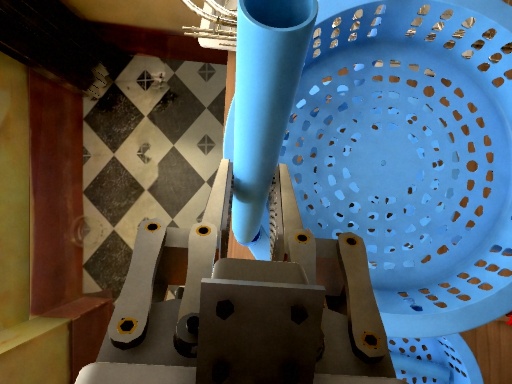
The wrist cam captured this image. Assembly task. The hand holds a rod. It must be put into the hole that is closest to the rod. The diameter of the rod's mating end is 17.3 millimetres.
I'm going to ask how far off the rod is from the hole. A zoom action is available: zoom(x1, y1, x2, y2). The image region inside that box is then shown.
zoom(190, 200, 290, 300)
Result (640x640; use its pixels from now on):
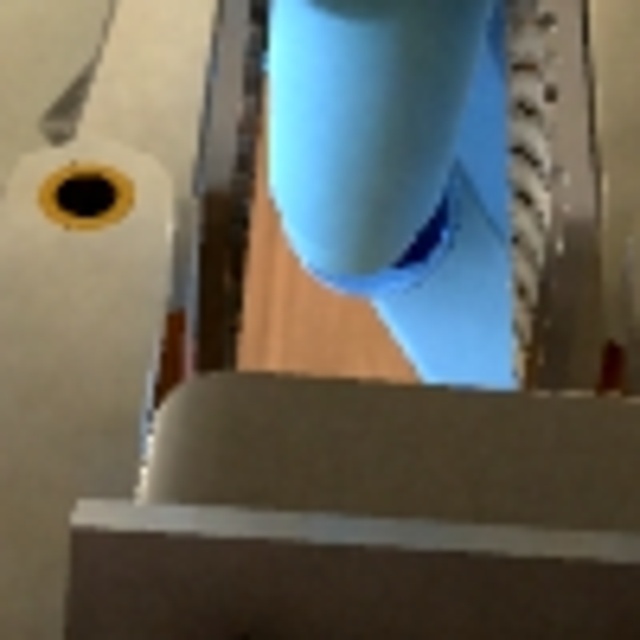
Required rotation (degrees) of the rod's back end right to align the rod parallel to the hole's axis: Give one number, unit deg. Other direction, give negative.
-9
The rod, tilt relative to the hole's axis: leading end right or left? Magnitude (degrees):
Left, 9 deg
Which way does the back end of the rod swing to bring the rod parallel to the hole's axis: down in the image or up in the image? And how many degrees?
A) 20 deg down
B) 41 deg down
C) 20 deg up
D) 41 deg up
A
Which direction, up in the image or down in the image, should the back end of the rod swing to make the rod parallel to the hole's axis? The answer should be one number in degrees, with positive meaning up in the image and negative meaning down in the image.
-20
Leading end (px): (350, 213)
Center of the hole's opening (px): (372, 208)
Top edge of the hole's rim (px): (372, 132)
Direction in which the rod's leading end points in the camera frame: [-0.07, 0.39, 0.92]
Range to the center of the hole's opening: 30.5 cm
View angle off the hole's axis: 7 deg
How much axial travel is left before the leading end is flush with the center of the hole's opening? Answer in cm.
Can't tell exactly when looking along the axis: probably 0 to 1.2 cm. A side view would settle it.
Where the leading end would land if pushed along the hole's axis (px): (355, 211)
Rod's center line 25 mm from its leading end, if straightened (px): (325, 225)
